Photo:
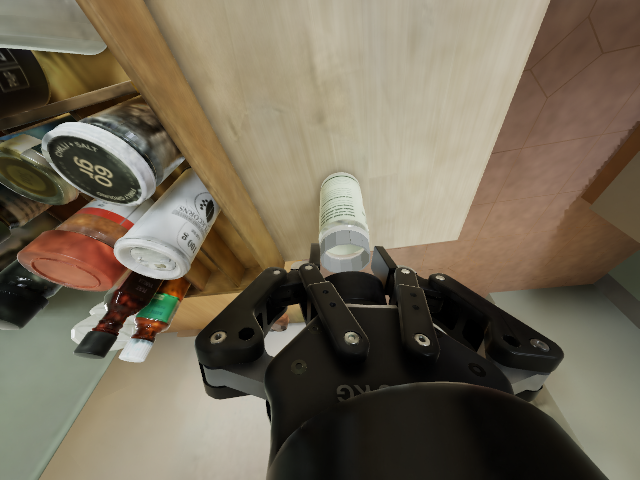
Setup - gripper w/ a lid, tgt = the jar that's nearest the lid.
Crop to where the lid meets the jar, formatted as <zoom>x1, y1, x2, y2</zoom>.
<zoom>280, 190, 410, 320</zoom>
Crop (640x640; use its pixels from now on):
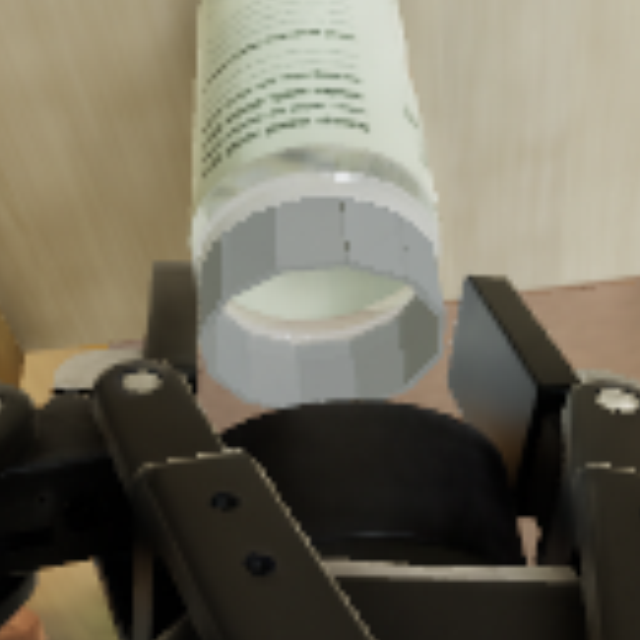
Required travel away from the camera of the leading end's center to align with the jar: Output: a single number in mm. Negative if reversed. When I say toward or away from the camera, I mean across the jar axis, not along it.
5.3
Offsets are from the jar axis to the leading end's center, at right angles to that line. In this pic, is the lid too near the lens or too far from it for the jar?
Too near
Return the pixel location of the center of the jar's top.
[323, 344]
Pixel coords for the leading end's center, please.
[338, 492]
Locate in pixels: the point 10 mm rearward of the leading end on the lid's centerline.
[344, 556]
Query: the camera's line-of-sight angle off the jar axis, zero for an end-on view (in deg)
53°
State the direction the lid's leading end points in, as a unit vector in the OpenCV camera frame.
[0.00, -0.73, 0.68]
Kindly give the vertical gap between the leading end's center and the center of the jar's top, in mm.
31.5 mm
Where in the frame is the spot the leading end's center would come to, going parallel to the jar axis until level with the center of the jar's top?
[322, 325]
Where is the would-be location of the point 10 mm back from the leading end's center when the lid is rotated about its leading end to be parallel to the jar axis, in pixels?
[344, 556]
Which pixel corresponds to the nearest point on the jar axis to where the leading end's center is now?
[338, 510]
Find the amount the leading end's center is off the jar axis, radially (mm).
5.3 mm
